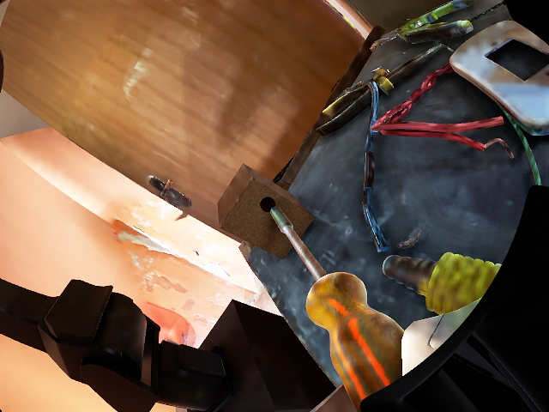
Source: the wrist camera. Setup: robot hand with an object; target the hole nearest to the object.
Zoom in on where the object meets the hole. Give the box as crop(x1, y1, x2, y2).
crop(210, 170, 310, 270)
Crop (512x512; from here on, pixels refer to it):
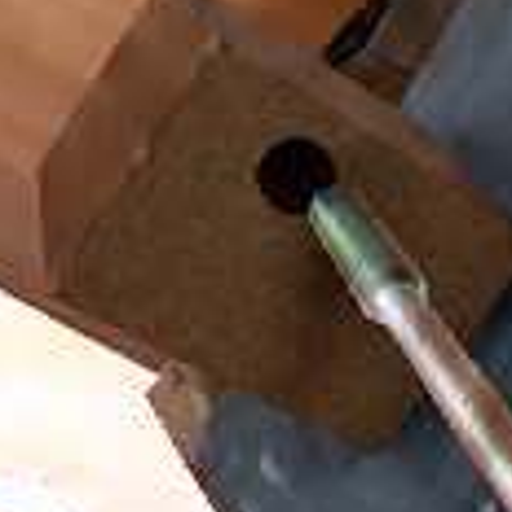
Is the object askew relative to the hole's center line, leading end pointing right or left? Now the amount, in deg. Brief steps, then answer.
Leading end at [337, 211]
50 mm back along its center line: [439, 362]
If it were straight, that would be at [448, 376]
The difference has a component of 10.0 px left
At about 8.33 px/mm, that's 10.0 / 8.33 = 1.2 mm
Its tail end leans asin(1.2 / 50) = 1° that way, so its leading end points right
=> Right, 1°
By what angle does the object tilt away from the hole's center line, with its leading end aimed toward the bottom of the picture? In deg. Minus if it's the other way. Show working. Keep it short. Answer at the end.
Leading end at [337, 211]
50 mm back along its center line: [439, 362]
If it were straight, that would be at [448, 376]
The difference has a component of 15.3 px toward the top of the picture
At about 7.42 px/mm, that's 15.3 / 7.42 = 2.1 mm
Its tail end leans asin(2.1 / 50) = 2° that way, so its leading end points toward the bottom of the picture
=> 2
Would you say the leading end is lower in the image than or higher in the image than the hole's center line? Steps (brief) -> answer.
Leading end at [337, 211], hole at [297, 177]
Gap along the axis ≈ 0.5 mm
Pushed straight in, it lands at [336, 209]
Its miss has a component of 36.7 px toward the bottom of the picture
Scale that way ≈ 6.13 px/mm
Offset = 36.7 / 6.13 = 6.0 mm
=> Lower
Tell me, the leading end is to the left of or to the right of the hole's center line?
Right
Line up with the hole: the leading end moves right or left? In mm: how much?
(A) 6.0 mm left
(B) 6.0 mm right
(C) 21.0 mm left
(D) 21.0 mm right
A
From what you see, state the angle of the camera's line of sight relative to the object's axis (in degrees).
25°
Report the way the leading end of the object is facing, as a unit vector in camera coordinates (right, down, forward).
[-0.23, -0.33, 0.92]
